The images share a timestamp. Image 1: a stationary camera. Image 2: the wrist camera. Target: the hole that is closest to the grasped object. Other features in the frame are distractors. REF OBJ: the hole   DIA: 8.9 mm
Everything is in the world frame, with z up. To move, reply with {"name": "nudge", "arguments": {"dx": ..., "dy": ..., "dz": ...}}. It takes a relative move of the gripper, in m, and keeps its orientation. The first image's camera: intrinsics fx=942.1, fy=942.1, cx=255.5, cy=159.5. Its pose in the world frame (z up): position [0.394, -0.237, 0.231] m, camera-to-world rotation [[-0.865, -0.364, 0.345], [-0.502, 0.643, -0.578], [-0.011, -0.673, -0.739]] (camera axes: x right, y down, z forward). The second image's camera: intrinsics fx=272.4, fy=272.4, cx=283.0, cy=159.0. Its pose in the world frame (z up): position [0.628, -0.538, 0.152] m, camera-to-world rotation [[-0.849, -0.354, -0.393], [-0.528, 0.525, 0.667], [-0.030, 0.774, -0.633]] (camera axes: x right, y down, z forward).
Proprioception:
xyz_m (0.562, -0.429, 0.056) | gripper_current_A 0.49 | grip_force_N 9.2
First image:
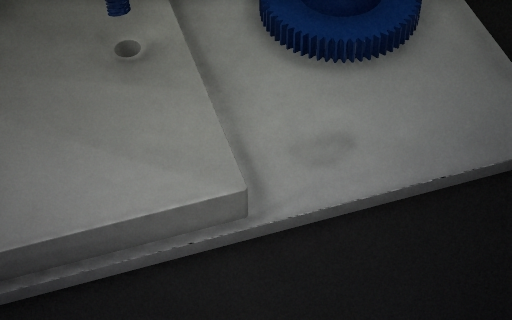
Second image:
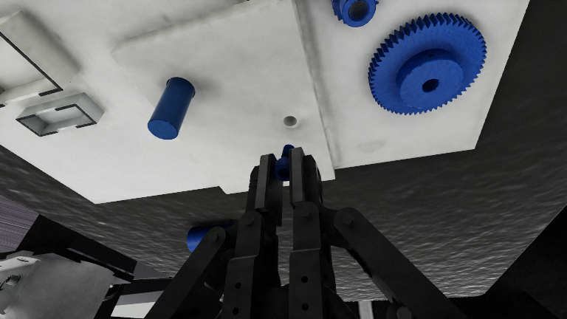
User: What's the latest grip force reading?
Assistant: 9.2 N
